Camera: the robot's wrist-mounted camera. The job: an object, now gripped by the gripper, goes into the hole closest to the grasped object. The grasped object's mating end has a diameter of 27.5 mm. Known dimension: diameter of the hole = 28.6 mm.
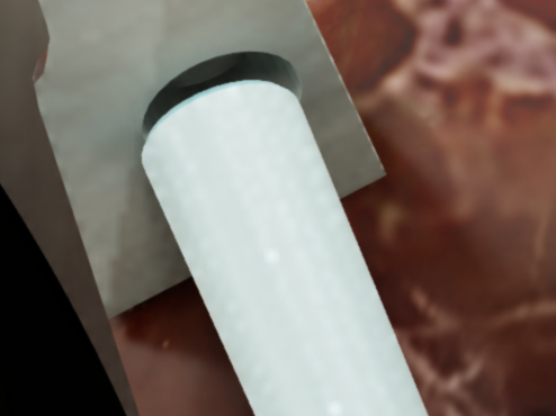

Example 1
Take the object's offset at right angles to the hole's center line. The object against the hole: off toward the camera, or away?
toward the camera
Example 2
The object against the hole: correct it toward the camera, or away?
away
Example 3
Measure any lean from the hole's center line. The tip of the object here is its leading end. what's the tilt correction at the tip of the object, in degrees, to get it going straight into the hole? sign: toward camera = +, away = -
-6°
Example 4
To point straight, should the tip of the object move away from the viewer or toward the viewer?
away
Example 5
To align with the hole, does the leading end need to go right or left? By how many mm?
1.9 mm right
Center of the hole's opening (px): (224, 111)
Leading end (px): (216, 121)
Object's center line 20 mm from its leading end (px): (260, 223)
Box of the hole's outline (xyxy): [142, 51, 301, 164]
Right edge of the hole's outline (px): (301, 79)
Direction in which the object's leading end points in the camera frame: [-0.40, -0.81, 0.42]
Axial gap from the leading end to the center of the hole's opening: 3.2 mm
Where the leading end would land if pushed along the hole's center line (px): (210, 107)
